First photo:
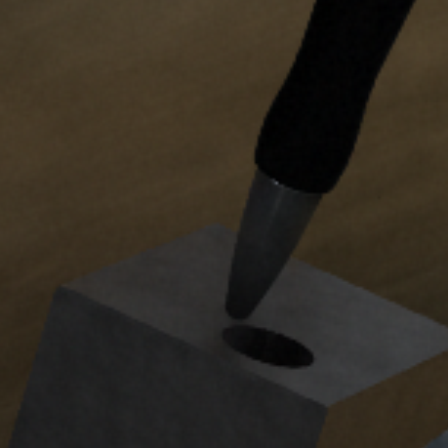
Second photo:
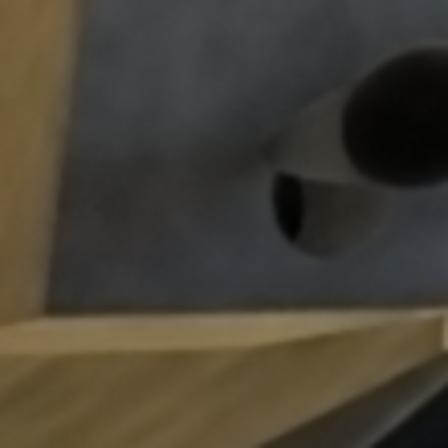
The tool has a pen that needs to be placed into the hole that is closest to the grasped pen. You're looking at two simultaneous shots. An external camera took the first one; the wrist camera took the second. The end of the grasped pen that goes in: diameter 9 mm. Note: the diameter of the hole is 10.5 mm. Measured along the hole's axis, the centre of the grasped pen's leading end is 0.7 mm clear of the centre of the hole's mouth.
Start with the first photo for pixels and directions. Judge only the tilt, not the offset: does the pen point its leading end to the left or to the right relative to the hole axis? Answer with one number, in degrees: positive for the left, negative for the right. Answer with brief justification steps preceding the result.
Leading end at (235, 315)
30 mm back along its center line: (334, 73)
If it were straight, that would be at (313, 63)
The difference has a component of 22.8 px to the right
At about 9.36 px/mm, that's 22.8 / 9.36 = 2.4 mm
Its back end leans asin(2.4 / 30) = 5° that way, so its leading end points to the left
Final answer: 5

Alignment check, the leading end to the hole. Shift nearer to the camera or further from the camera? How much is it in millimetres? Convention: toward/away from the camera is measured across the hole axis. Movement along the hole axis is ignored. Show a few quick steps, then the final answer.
The first photo: leading end at (235, 315), hole at (268, 346)
The second photo: leading end at (274, 151), hole at (337, 189)
Let g be the gap along the axis, d the offset away from the first photo's camera, and s the offset to the right in the first photo
s ≈ -4.3 mm
In the first photo it looks 2.2 mm out along the axis: 0.94 g + 0.34 d = 2.2
In the second photo it looks -3.9 mm across the axis (down is positive): -0.99 d - 0.14 s = -3.9
Solving: g = 0.7 mm, d = 4.5 mm
Final answer: 4.5 mm nearer
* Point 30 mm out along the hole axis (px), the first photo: (346, 93)
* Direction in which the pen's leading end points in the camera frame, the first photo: [-0.37, 0.87, 0.31]
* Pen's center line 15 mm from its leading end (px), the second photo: (377, 127)
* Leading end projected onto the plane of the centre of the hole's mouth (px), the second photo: (270, 152)
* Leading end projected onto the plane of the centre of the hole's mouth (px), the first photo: (233, 321)

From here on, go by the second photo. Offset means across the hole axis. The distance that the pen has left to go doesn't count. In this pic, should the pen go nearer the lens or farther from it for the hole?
Farther
